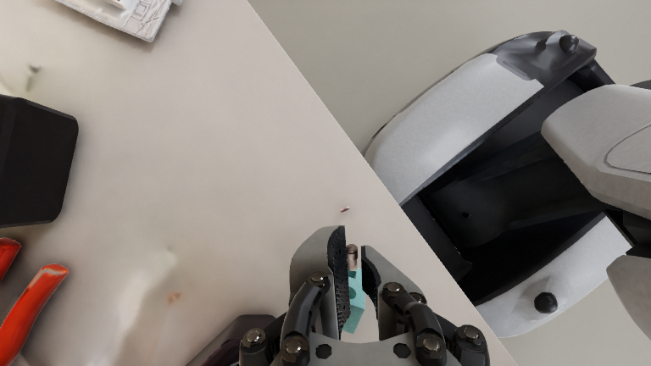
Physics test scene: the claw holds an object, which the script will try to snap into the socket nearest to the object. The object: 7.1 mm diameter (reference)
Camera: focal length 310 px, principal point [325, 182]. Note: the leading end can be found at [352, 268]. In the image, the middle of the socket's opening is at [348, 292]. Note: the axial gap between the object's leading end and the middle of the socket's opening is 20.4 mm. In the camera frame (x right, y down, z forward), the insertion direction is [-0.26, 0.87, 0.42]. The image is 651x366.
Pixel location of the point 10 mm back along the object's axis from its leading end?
[351, 255]

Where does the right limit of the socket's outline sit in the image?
[356, 296]

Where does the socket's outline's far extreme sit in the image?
[350, 286]

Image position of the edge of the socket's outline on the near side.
[346, 298]

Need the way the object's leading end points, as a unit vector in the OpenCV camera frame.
[0.08, 0.90, 0.43]

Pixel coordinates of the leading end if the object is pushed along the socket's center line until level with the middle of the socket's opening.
[343, 292]

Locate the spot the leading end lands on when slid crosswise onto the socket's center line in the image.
[358, 268]

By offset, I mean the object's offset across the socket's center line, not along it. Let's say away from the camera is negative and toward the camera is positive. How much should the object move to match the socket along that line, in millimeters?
-3 mm

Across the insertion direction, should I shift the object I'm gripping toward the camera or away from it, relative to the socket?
I should shift it away from the camera.

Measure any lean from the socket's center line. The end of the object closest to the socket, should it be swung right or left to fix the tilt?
It should be swung left.

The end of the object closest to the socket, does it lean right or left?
It leans right.

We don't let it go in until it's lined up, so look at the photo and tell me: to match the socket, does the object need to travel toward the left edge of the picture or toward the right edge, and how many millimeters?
Toward the right edge, 3 mm

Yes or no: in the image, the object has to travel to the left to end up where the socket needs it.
No
